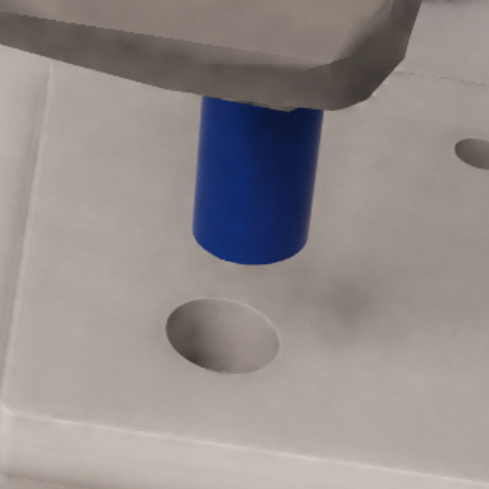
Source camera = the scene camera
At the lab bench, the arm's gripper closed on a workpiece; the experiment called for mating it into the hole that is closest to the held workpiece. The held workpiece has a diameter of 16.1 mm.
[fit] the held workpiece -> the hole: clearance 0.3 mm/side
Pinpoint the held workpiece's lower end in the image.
(249, 232)

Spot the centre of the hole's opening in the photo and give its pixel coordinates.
(223, 334)

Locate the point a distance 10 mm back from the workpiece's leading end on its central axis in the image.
(255, 172)

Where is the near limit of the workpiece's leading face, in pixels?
(241, 266)

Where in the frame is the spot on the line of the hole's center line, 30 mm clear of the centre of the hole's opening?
(264, 167)

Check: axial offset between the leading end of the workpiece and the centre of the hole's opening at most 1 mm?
No

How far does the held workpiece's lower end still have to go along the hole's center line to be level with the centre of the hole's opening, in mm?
21.0 mm

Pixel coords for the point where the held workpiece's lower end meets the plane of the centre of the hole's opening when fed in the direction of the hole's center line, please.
(221, 346)

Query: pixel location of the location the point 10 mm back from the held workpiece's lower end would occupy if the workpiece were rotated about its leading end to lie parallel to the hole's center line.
(264, 174)

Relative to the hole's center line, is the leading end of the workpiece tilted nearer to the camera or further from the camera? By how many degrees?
0.2° nearer

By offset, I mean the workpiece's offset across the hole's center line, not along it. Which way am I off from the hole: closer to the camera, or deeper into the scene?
Closer to the camera.
